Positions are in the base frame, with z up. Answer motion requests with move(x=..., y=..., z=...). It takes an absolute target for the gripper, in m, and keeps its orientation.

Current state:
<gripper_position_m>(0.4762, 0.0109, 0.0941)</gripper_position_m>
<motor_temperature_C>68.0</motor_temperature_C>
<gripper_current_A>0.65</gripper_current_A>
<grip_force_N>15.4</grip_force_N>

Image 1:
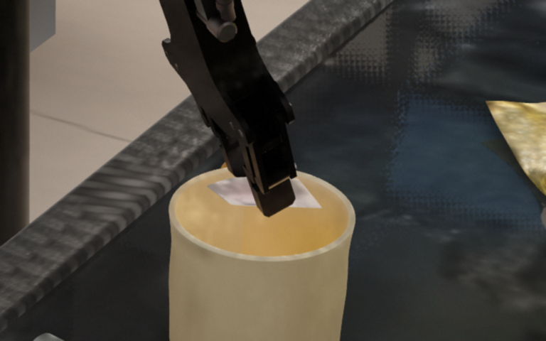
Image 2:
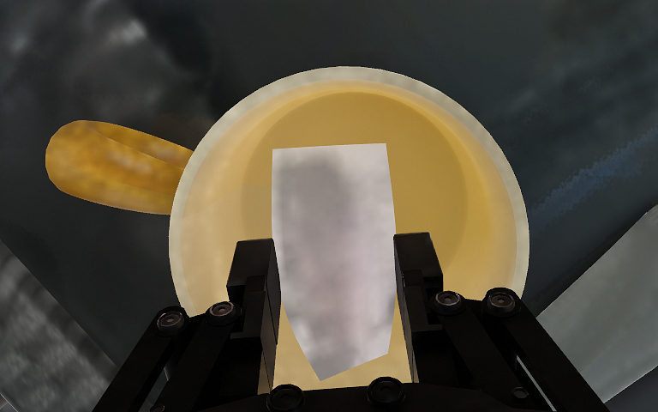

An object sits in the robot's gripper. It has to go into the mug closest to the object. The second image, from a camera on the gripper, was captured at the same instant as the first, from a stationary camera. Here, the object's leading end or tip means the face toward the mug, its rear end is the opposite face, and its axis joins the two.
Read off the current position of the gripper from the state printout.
(0.4762, 0.0109, 0.0941)
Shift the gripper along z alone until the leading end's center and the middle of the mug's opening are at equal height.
move(x=0.4762, y=0.0109, z=0.0860)
